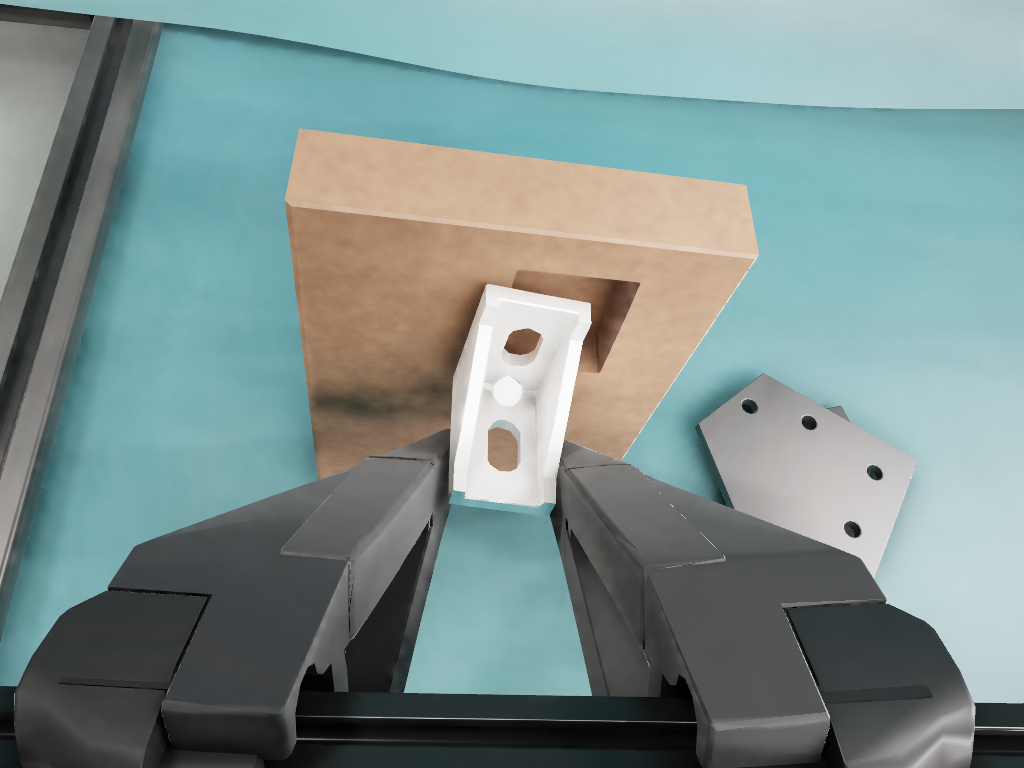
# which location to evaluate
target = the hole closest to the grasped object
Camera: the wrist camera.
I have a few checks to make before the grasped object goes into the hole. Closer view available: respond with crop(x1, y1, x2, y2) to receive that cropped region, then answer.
crop(340, 200, 750, 610)
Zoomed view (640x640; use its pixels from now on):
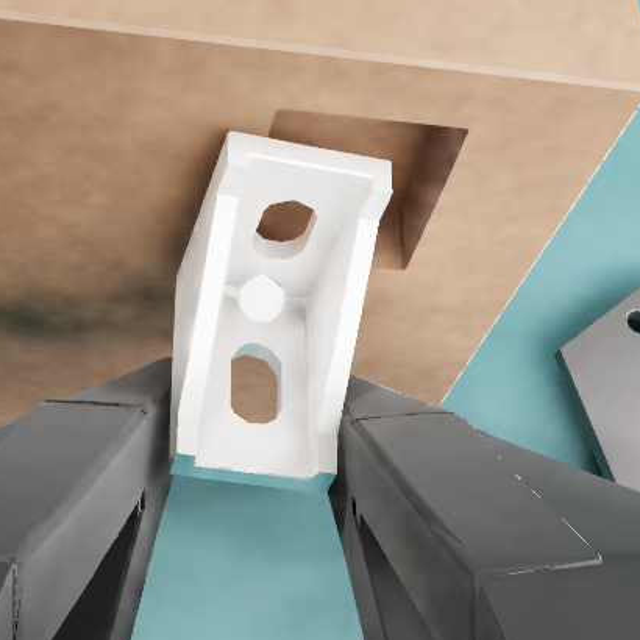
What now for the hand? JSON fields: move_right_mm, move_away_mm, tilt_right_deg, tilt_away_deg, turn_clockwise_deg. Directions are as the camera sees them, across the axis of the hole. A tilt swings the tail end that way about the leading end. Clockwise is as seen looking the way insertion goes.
{"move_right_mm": 7.7, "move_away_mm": -0.5, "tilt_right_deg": 0, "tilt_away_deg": 6, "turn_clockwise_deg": -5}
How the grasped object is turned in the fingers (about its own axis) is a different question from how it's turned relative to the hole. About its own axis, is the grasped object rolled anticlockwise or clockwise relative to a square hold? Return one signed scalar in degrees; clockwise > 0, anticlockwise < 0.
13
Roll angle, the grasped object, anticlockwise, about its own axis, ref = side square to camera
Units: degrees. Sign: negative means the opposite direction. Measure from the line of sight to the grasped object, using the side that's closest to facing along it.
-14
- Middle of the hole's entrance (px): (344, 197)
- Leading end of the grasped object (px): (279, 222)
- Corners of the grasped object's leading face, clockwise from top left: (222, 129), (396, 160), (327, 300), (176, 276)
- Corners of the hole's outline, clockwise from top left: (270, 107), (475, 129), (404, 270), (231, 254)
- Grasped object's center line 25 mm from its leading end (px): (277, 403)
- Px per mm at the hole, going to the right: 8.4
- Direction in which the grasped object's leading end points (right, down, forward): [0.01, -0.81, 0.59]
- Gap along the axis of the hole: 3.1 mm
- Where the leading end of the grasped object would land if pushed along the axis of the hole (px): (279, 200)
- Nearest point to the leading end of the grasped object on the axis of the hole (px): (344, 218)
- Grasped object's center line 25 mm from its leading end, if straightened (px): (278, 414)
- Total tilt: 6°
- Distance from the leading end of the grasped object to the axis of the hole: 7.7 mm
